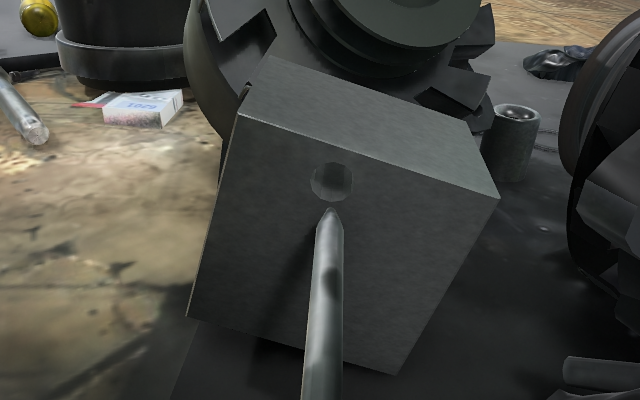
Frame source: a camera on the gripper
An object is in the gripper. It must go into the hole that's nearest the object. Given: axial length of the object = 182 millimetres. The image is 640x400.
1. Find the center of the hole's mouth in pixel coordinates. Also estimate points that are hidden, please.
(332, 182)

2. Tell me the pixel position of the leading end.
(330, 210)

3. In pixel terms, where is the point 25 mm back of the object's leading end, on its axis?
(327, 272)

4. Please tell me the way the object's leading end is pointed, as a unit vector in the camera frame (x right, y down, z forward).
[0.04, -0.49, 0.87]

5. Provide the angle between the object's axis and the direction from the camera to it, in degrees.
30

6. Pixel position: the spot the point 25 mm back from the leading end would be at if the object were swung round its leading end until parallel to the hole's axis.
(324, 274)

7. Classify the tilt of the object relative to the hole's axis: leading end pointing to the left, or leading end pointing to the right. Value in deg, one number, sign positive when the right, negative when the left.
-1

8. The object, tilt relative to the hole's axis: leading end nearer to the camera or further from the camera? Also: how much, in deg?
1° further

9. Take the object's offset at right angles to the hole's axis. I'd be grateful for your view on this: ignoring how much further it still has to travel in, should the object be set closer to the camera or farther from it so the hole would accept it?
closer
